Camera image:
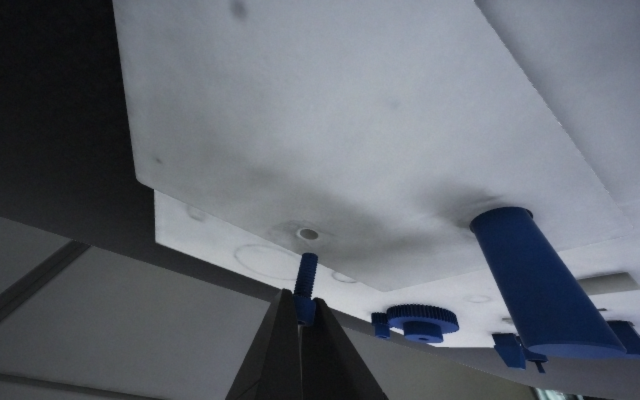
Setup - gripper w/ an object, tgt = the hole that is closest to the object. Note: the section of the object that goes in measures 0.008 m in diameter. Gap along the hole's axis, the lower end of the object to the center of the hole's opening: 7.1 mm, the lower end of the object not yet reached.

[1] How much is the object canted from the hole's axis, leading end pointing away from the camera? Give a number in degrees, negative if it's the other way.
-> -0.1
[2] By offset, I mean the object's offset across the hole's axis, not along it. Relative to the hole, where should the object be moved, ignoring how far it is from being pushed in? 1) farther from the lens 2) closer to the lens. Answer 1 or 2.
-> 2
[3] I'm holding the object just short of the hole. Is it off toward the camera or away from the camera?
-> It's off away from the camera.
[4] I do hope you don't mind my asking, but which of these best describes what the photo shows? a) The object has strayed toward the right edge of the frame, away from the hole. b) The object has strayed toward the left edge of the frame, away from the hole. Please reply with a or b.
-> a
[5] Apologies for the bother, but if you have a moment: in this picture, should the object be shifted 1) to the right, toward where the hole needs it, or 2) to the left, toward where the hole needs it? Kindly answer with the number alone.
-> 2
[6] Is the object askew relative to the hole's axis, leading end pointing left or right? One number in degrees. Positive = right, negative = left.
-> -0.3
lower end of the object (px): x=310, y=256
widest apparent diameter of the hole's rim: 19 px
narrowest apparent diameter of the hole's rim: 10 px
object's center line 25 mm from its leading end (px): x=298, y=314
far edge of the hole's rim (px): x=307, y=239
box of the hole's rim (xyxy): [299, 229, 317, 239]
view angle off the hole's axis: 58.5 degrees
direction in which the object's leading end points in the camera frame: [0.15, -0.73, 0.67]
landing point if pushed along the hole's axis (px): x=312, y=243
